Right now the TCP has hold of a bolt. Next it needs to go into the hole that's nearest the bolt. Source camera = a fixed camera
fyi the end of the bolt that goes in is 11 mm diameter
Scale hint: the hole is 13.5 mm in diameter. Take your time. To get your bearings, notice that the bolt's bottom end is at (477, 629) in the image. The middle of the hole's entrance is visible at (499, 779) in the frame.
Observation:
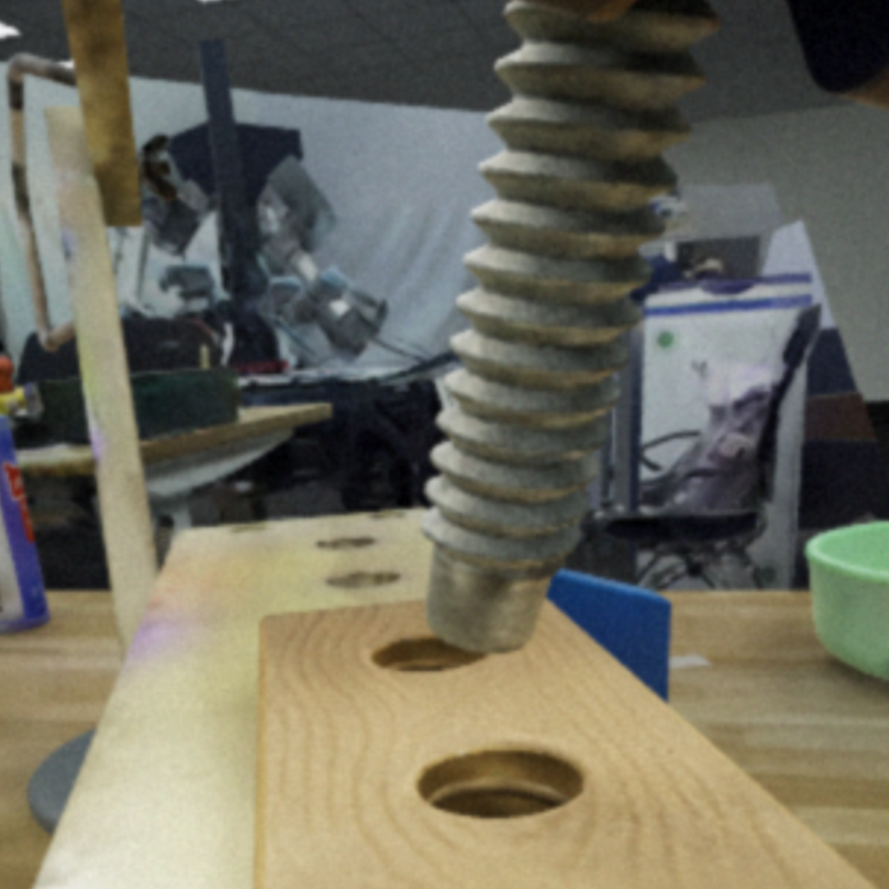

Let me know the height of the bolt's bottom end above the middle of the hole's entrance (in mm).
13.2
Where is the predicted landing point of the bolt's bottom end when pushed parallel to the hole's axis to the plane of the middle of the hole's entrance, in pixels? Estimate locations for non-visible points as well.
(484, 786)
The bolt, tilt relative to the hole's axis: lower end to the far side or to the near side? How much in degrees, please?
12.6 degrees to the far side
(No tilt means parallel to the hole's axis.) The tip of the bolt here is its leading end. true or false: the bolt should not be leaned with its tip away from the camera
true
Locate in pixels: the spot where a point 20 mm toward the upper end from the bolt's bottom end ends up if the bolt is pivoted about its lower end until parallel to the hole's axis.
(466, 345)
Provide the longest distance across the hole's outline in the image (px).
165
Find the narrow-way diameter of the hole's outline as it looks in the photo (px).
70
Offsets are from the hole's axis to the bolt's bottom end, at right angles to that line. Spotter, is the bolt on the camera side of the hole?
Yes
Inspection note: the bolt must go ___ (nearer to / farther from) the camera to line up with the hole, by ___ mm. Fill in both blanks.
Farther from, 1.3 mm
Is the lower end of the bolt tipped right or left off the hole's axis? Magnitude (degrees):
13.1 degrees left
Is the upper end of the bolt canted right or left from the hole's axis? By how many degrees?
13.1 degrees right
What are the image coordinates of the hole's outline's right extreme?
(583, 776)
